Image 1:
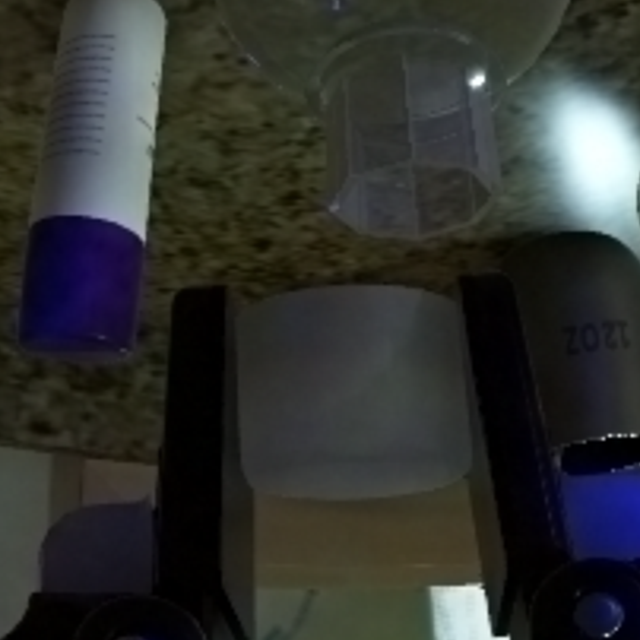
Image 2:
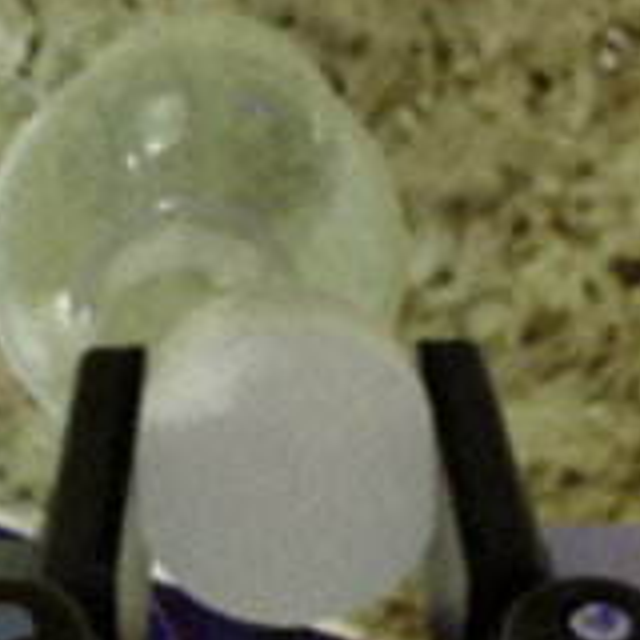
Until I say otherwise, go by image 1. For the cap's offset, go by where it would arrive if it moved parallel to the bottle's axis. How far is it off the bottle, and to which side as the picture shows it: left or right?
9.5 mm to the left
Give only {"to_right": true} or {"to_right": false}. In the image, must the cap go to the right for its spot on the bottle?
{"to_right": true}
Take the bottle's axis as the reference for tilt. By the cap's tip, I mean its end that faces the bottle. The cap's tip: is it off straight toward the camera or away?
Toward, by 2°.
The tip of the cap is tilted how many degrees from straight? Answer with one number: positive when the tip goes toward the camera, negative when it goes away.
+2°
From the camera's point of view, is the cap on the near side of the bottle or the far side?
The near side.
